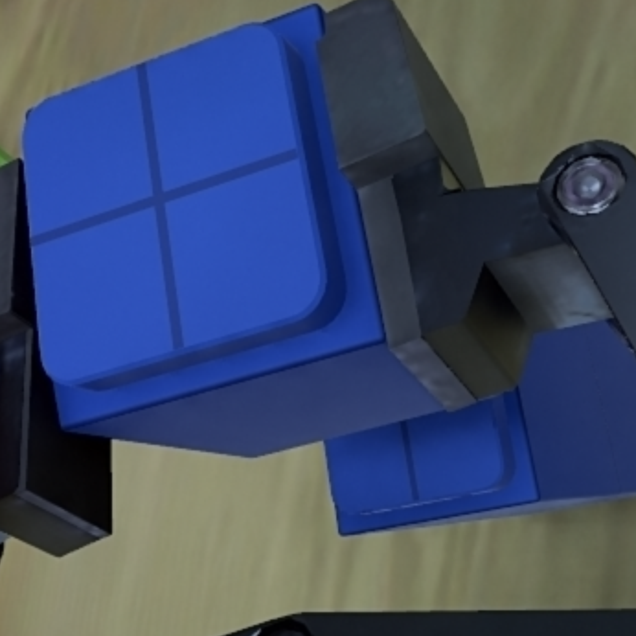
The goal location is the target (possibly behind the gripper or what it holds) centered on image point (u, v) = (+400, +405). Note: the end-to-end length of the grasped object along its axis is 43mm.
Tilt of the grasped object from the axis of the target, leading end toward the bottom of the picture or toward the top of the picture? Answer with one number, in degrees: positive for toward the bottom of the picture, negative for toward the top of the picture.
5

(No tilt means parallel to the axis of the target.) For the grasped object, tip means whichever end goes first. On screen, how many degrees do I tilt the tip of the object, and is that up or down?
5°, up

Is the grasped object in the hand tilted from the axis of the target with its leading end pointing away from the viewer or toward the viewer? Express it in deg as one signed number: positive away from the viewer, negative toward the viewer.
7

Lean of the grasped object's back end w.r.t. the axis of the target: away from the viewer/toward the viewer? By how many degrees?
toward, 7°

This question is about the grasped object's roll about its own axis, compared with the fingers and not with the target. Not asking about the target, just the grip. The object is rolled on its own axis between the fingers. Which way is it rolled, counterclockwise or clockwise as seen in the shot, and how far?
Clockwise, 6°

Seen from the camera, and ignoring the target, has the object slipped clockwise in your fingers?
Yes

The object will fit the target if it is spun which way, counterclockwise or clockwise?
clockwise

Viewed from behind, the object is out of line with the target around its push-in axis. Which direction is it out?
Counterclockwise

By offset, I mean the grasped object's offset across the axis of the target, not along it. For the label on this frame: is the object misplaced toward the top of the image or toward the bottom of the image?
Top

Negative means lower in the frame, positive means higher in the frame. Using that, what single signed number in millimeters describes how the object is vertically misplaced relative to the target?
+12.6 mm

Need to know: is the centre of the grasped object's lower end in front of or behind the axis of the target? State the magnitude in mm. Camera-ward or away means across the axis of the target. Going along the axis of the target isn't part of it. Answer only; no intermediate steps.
in front, 4.3 mm

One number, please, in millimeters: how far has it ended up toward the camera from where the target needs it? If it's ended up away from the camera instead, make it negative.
+4.3 mm
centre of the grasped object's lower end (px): [346, 295]
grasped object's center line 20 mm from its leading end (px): [275, 259]
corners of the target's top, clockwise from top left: [305, 333], [470, 288], [508, 487], [332, 520]
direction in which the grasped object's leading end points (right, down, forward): [0.35, 0.27, 0.89]
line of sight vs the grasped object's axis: 24°

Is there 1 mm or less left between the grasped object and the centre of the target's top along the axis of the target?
no
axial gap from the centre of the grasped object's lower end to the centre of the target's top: 26.9 mm
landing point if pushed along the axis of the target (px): [441, 319]
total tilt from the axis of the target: 9°
